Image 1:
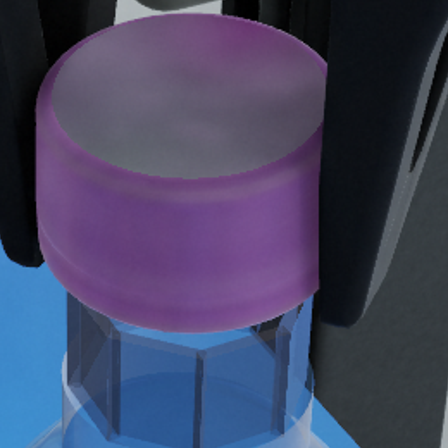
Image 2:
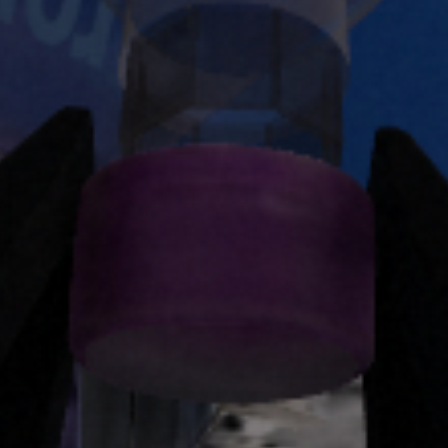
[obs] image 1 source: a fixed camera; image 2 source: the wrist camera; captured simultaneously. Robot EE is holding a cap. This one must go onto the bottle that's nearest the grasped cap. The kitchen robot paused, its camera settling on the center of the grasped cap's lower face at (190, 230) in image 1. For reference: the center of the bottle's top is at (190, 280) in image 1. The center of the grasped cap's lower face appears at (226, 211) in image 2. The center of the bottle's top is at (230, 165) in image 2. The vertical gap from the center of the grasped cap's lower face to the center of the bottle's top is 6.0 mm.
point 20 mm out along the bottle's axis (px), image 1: (196, 111)
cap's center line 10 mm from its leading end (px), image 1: (189, 150)
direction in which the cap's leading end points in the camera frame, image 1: [0.07, 0.82, 0.57]
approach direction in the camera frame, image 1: [0.03, 0.87, 0.50]
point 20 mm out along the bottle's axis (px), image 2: (225, 335)
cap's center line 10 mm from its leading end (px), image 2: (222, 301)
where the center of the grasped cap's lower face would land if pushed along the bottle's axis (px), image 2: (228, 164)
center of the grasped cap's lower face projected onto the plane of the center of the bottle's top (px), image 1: (188, 278)
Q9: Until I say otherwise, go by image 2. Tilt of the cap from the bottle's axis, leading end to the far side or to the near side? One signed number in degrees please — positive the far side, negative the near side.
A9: -6
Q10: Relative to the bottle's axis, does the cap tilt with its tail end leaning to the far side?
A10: yes
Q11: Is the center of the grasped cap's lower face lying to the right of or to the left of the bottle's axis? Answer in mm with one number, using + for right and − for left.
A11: 0
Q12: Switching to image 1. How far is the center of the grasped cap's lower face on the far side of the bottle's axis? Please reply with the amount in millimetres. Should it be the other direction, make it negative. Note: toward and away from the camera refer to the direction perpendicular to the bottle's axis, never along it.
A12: 0
